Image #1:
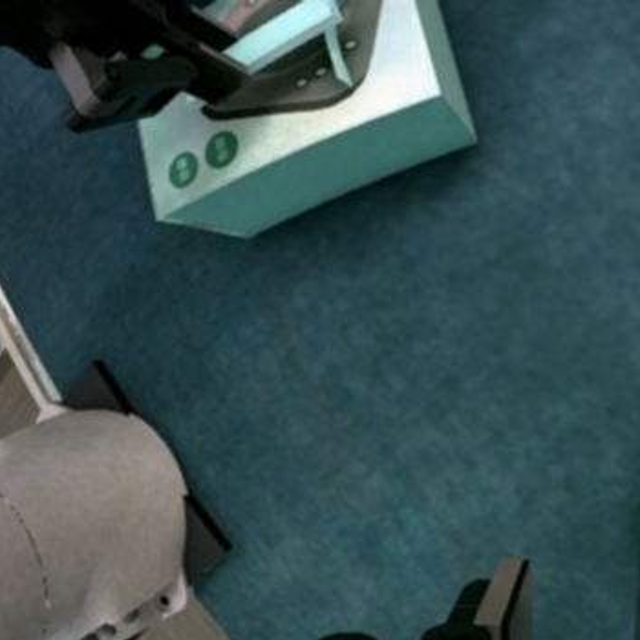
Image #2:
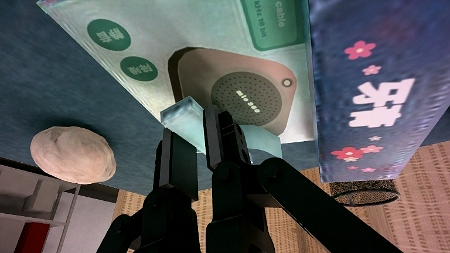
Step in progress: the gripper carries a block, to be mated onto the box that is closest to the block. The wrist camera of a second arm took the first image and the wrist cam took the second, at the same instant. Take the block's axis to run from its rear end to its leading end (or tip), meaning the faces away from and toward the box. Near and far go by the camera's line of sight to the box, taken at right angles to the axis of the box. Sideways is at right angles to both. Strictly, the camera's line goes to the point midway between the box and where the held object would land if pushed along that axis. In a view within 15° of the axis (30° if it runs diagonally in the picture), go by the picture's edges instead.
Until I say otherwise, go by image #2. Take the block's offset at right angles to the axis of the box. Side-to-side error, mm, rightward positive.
-3.6 mm
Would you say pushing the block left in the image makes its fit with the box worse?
Yes
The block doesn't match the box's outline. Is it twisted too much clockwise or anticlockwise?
anticlockwise
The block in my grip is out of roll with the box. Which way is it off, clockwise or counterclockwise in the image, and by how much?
Counterclockwise, by 9°.
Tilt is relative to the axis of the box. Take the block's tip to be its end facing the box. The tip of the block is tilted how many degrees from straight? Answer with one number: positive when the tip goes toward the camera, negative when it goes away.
-5°
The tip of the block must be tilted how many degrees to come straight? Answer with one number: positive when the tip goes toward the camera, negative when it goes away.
+5°
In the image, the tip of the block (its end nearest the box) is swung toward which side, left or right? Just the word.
left
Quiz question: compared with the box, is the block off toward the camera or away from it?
Away from it
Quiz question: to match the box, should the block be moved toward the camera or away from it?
Toward it
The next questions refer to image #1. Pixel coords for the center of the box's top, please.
[264, 62]
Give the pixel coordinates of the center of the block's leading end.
[262, 52]
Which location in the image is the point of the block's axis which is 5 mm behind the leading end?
[257, 47]
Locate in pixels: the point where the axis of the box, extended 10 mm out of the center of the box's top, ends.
[255, 56]
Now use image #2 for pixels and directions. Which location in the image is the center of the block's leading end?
[213, 136]
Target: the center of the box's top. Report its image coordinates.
[221, 94]
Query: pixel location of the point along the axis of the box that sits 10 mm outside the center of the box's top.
[220, 107]
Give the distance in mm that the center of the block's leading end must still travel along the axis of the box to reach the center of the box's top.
23.6 mm
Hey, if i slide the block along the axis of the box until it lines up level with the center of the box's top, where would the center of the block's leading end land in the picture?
[214, 104]
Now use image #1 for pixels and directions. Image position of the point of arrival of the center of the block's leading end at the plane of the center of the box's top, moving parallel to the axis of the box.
[283, 66]
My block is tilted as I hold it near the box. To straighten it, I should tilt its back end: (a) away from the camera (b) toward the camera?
b
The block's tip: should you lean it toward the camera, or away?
away
